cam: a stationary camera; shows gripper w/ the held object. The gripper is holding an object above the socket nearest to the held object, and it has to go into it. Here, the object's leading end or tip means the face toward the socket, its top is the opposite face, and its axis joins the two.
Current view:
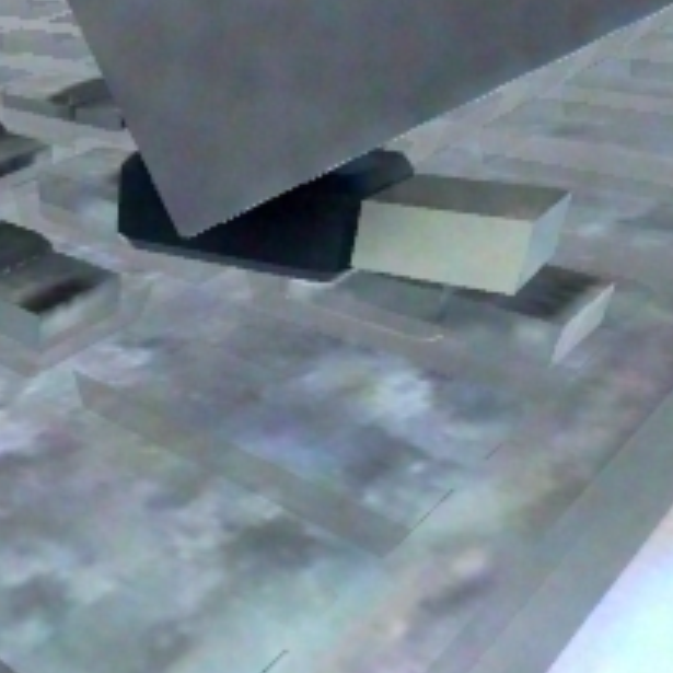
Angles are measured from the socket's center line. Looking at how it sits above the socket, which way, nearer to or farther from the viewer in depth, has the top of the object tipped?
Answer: Away from the viewer
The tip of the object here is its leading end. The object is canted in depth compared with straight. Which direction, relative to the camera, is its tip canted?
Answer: Toward the camera
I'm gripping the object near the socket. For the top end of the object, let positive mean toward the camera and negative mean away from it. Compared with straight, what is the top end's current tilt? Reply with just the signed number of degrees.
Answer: -10
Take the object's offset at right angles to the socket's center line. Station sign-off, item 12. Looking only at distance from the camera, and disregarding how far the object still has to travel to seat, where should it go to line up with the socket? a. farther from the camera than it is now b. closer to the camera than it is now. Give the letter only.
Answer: a
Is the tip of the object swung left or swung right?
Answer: It's swung left.
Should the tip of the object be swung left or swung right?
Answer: It should be swung right.
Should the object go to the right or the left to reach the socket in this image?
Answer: The left
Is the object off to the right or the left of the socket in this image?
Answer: The right
